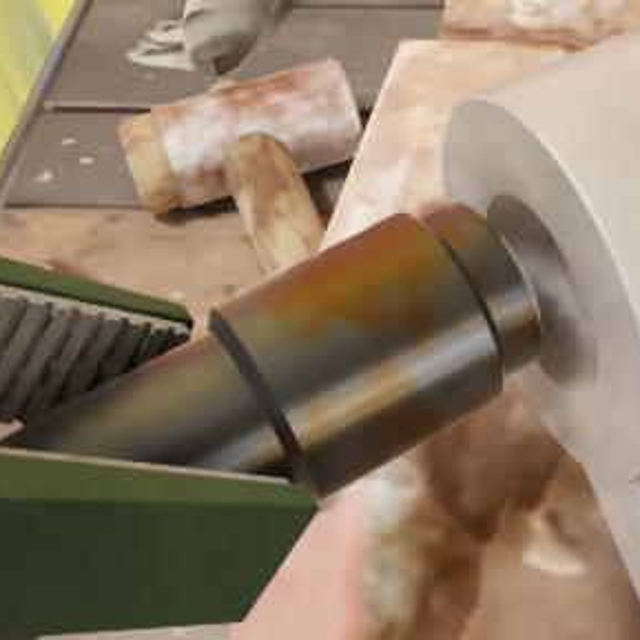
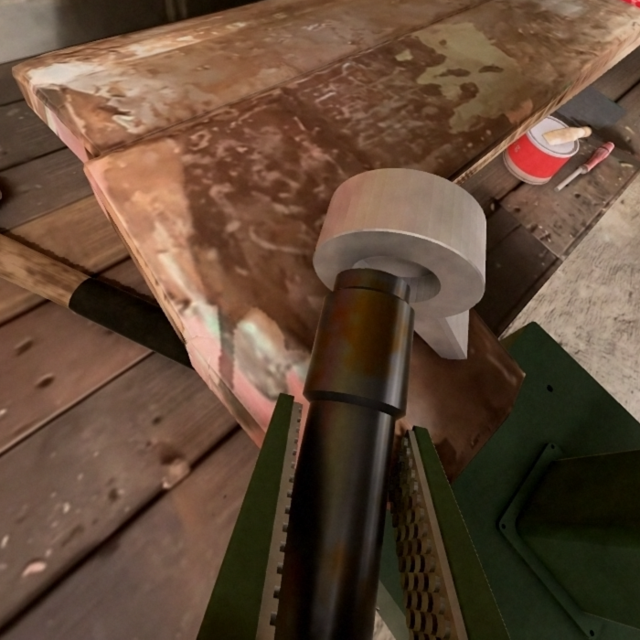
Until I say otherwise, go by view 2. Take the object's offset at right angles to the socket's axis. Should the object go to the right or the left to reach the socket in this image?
The right
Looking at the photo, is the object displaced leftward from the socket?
Yes
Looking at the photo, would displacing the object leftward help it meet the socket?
No
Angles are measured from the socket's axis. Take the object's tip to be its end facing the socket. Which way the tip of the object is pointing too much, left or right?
It points too much to the left.
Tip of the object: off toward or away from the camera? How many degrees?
Toward, 3°
